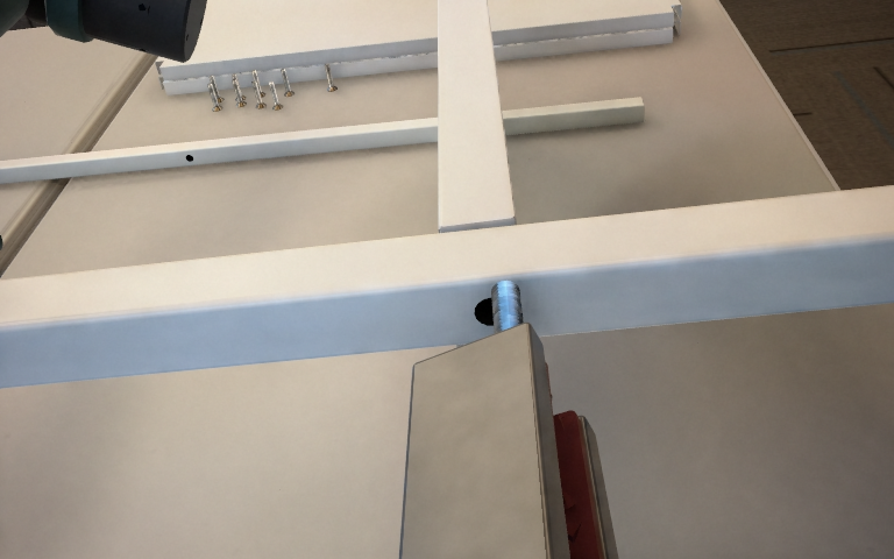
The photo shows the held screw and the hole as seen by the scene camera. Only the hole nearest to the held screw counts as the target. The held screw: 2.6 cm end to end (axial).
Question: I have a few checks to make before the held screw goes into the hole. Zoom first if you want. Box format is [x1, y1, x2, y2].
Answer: [420, 170, 580, 330]
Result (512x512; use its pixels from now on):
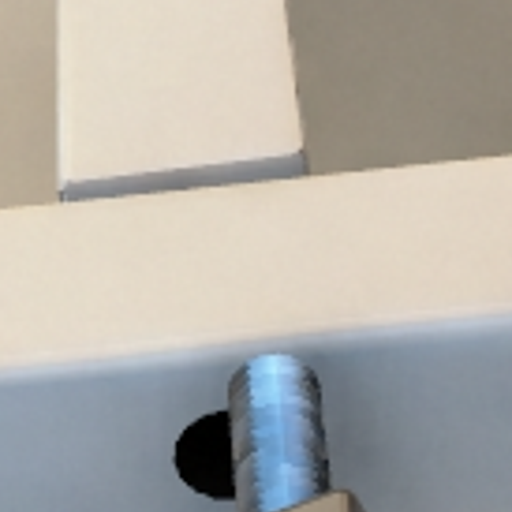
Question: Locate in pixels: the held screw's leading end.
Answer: (273, 383)
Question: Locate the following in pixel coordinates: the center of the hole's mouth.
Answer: (233, 455)
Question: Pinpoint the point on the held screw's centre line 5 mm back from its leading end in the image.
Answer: (279, 445)
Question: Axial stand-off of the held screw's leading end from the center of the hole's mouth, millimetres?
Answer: 1.7 mm
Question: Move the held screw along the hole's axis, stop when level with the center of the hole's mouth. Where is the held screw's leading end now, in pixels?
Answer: (271, 364)
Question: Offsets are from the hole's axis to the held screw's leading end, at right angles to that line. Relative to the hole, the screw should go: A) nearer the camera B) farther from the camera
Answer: B
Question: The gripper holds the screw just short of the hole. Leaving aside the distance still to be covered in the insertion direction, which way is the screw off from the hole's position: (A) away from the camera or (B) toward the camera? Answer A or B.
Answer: B
